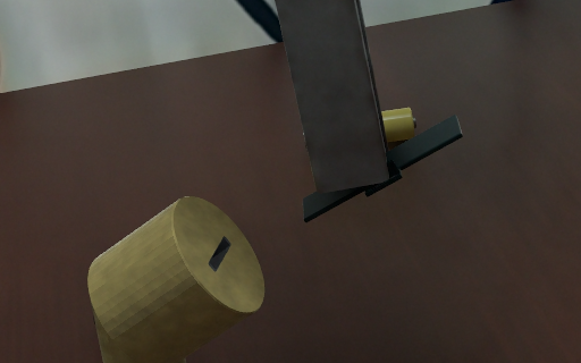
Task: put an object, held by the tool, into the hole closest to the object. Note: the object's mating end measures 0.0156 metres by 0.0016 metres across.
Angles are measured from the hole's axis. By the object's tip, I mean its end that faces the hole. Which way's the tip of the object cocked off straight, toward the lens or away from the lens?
Toward

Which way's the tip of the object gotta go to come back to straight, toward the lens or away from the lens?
Away
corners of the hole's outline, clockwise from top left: (223, 237), (230, 245), (215, 270), (209, 262)

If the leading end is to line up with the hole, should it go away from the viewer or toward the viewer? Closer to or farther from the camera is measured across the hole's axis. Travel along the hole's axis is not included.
toward

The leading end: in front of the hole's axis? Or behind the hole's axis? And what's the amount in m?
behind, 0.005 m

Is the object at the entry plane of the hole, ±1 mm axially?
no

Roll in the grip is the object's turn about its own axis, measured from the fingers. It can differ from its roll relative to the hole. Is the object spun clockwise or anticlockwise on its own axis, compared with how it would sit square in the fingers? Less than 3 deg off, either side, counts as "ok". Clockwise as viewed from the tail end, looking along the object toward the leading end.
anticlockwise

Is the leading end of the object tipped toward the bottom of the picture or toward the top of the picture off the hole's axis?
up

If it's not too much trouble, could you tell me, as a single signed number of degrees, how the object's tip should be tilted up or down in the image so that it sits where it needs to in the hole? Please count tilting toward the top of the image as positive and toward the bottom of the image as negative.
-5°
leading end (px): (303, 211)
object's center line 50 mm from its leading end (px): (448, 131)
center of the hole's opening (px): (219, 253)
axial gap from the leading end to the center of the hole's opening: 0.029 m
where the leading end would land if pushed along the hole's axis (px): (232, 258)

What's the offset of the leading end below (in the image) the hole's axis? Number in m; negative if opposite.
+0.004

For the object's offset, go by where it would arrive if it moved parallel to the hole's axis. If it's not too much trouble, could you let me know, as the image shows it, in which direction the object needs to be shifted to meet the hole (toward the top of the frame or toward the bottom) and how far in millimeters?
Toward the top of the frame, 4 mm
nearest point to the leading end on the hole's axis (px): (291, 205)

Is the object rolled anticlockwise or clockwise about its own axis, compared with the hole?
anticlockwise
